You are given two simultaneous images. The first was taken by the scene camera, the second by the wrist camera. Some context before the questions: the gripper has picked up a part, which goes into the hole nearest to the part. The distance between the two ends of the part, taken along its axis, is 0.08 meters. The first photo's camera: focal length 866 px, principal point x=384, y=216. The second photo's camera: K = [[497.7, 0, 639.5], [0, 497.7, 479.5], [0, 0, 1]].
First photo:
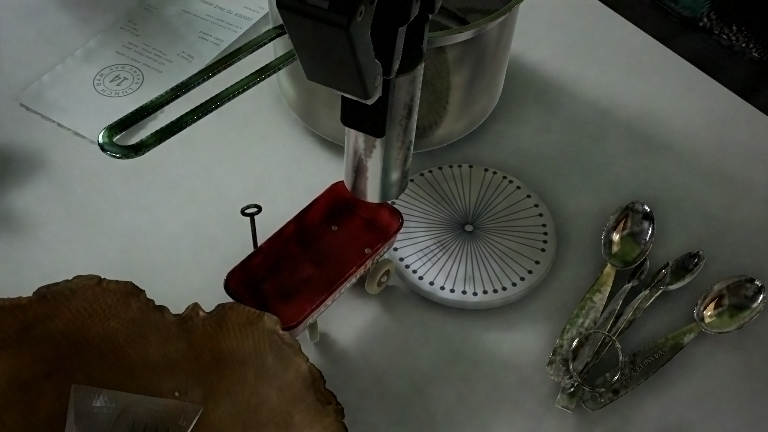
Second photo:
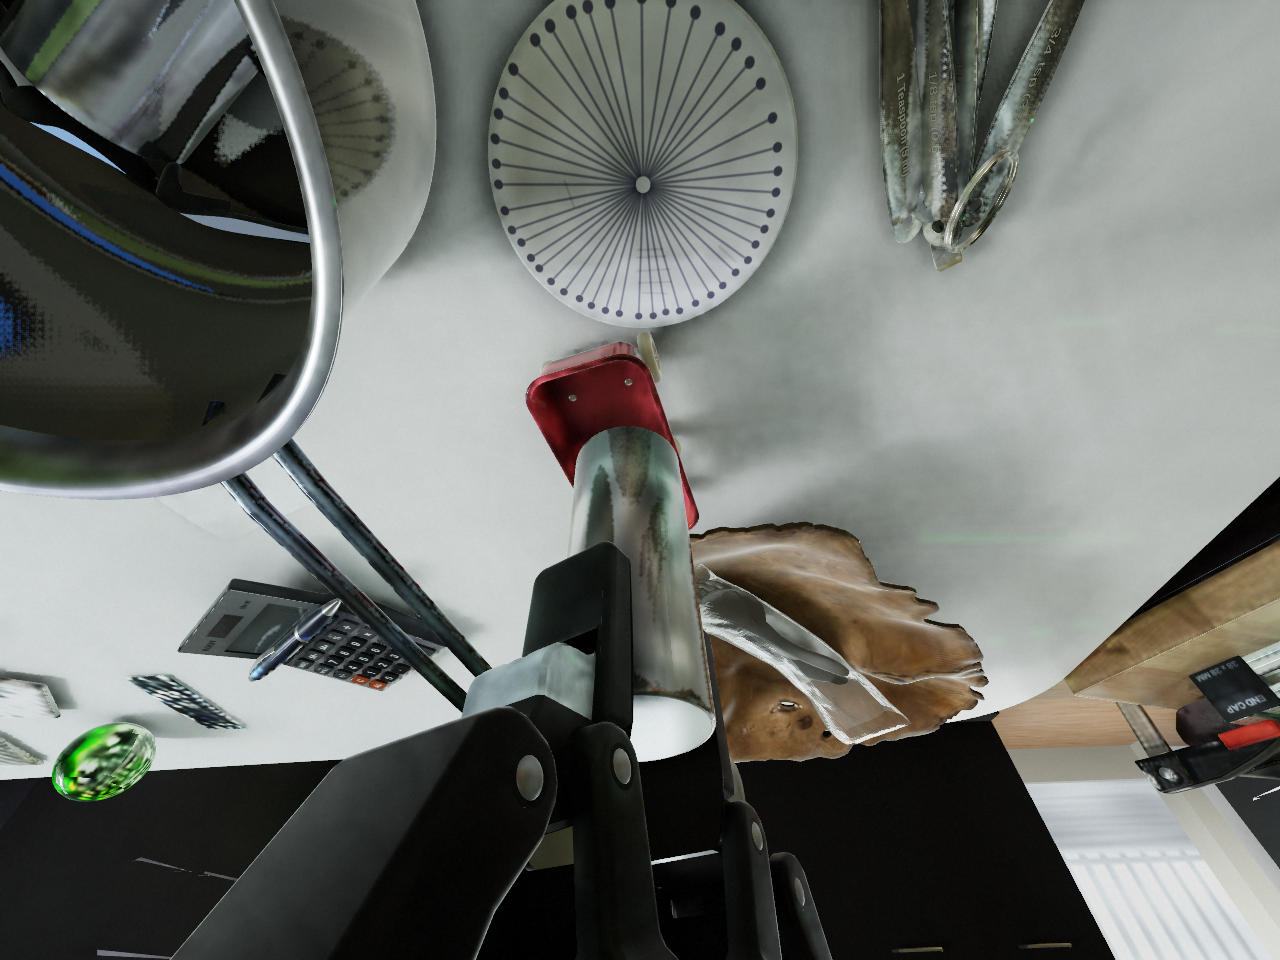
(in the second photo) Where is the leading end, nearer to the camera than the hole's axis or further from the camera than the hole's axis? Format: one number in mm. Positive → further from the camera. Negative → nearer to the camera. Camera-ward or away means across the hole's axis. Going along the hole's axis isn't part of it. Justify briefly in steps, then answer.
The second photo: leading end at x=627, y=467, hole at x=621, y=467
The first photo: leading end at x=376, y=178, hole at x=316, y=249
Let g be the gap along the axis, d the offset away from the second photo's camera, and s the offset to the right in the second photo
s ≈ 2.1 mm
In the second photo it looks 0.0 mm out along the axis: 0.66 g + 0.75 d - 0.01 s = 0.0
In the first photo it looks 33.7 mm out along the axis: 0.6 g - 0.36 d - 0.71 s = 33.7
Solving: g = 38.4 mm, d = -33.8 mm
=> -33.8
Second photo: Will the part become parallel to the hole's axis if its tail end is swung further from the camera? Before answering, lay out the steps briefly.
If it were straight, the part would be seen about 41° from end-on
It's seen about 40° from end-on
Its tail end leans 41 - 40 = 1° nearer to the camera, so its leading end points further from the camera
=> Yes
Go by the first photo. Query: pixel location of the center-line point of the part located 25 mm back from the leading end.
x=379, y=143
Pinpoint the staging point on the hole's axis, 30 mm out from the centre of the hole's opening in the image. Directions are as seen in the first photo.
x=315, y=212
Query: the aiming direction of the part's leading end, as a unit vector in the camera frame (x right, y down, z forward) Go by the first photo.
[-0.07, 0.64, 0.77]
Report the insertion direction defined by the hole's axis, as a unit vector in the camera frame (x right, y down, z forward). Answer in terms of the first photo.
[-0.04, 0.63, 0.77]
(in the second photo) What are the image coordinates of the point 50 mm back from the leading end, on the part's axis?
x=630, y=600
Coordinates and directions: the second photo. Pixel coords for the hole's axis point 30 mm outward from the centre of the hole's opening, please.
x=621, y=520
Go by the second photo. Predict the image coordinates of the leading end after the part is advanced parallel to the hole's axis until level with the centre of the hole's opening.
x=627, y=399
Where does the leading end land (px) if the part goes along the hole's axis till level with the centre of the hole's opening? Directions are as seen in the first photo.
x=374, y=226
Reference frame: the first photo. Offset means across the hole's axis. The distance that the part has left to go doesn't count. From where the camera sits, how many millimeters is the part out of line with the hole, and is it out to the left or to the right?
29.9 mm, to the right
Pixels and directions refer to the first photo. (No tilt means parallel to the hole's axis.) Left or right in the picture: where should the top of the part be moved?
Left
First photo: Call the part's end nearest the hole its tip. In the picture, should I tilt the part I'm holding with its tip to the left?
No
